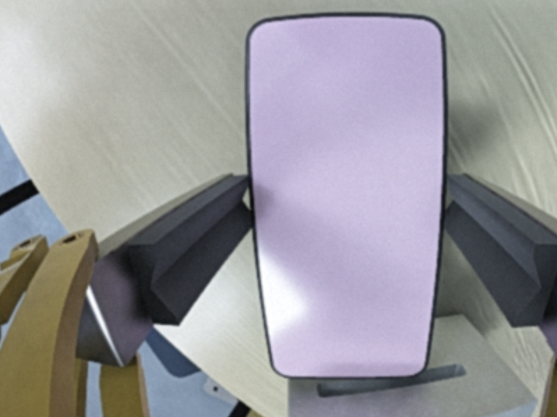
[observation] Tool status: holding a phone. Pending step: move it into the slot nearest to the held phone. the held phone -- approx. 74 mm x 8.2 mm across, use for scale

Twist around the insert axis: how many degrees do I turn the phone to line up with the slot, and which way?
9°, counterclockwise
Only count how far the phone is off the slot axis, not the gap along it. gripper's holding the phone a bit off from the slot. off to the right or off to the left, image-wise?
to the left
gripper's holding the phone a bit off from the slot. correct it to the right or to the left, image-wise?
to the right
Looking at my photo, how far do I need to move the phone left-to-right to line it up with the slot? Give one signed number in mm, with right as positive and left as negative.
+22.2 mm
